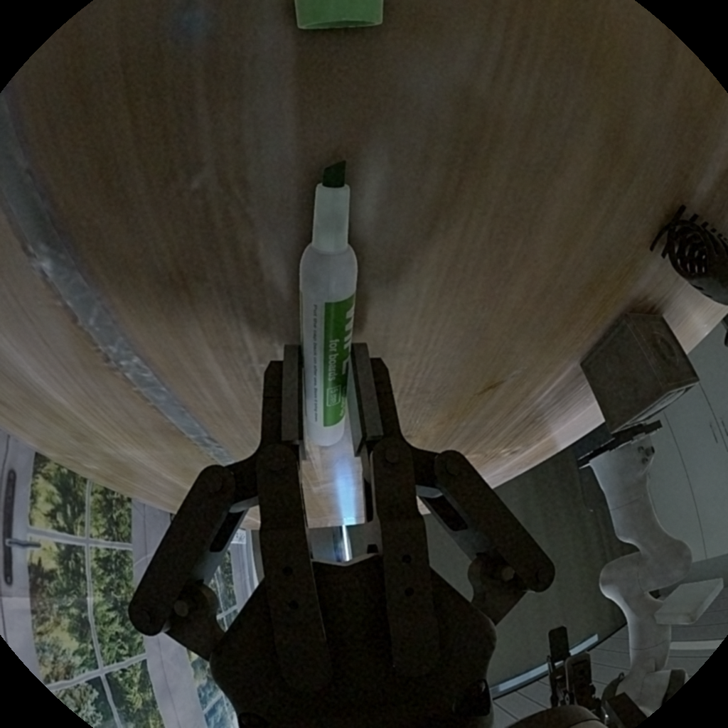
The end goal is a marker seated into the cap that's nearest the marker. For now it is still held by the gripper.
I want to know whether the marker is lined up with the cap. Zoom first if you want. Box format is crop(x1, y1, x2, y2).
crop(120, 0, 510, 390)
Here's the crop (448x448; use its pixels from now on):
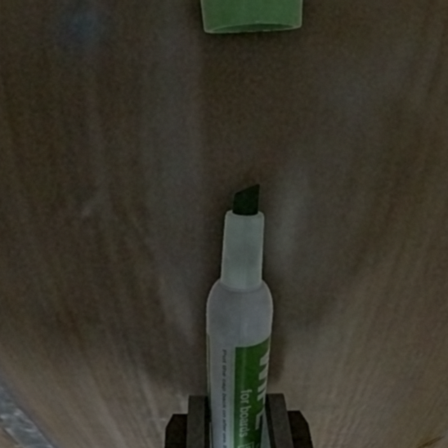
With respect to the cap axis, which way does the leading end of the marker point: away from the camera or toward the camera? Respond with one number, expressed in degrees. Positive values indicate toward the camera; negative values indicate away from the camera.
-8
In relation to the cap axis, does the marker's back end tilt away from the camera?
No
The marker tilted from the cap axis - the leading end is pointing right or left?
Right
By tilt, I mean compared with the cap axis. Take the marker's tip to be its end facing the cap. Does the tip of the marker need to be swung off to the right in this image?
No.
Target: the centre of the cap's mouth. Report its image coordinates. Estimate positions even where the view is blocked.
(252, 27)
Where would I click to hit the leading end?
(251, 183)
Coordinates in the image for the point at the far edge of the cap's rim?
(252, 31)
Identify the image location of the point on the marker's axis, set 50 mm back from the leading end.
(240, 369)
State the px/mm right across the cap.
6.2
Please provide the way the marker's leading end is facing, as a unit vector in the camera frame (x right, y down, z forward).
[0.10, -0.67, -0.74]
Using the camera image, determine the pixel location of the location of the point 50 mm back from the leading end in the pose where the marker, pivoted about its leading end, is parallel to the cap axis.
(263, 352)
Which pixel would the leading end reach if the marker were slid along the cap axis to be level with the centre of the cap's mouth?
(242, 29)
